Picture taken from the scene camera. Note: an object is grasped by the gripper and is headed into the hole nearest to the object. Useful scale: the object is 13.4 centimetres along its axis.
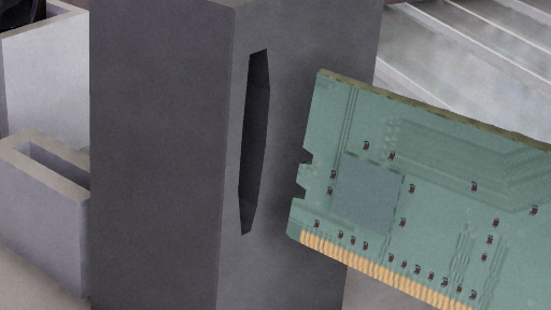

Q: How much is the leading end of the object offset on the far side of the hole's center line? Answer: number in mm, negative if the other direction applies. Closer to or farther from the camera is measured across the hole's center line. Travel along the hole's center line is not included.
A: 2.5

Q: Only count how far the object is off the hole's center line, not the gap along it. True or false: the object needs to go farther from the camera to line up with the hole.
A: False
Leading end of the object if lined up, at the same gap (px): [289, 161]
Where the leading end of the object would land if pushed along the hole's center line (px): [265, 141]

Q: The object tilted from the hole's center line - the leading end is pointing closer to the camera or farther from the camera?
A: Closer

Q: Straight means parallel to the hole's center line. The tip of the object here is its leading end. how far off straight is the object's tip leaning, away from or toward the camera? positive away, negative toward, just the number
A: -11°
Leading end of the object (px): [301, 156]
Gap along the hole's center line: 7.4 mm
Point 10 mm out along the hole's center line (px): [303, 167]
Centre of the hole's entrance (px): [253, 146]
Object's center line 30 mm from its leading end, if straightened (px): [481, 231]
